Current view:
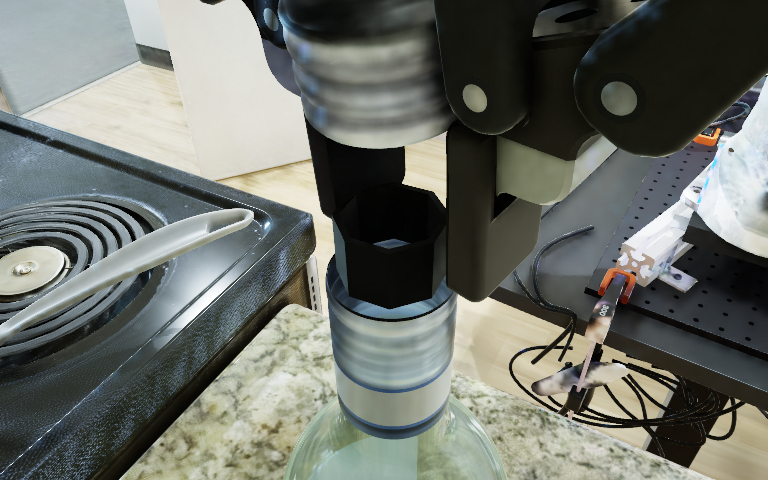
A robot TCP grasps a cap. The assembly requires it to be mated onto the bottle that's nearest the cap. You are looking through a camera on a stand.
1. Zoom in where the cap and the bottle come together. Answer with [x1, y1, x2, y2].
[160, 0, 570, 410]
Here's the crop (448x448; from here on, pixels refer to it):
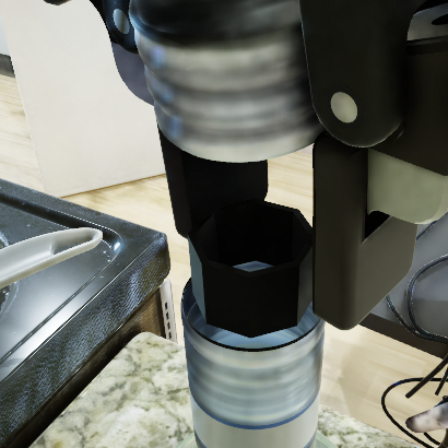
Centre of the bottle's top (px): [253, 234]
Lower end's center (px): [253, 103]
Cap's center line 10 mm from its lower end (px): [245, 42]
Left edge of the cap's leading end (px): [157, 114]
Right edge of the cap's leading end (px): [351, 92]
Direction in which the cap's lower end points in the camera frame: [0.13, 0.69, 0.72]
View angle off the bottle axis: 53.3 deg
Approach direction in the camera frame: [0.02, 0.78, 0.63]
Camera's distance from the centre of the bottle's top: 12.0 cm
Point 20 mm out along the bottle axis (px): [251, 138]
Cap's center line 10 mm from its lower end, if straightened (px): [252, 38]
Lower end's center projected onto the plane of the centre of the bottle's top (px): [255, 252]
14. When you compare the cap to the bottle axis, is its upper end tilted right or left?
Left
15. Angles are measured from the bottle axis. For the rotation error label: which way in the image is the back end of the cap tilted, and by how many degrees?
Left, 6.3°
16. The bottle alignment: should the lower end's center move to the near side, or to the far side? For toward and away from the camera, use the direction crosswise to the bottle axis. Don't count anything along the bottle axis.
Far side
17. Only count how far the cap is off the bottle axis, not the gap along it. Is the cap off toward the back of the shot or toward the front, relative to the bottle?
Toward the front
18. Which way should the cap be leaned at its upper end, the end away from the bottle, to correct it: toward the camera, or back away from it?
Back away from it
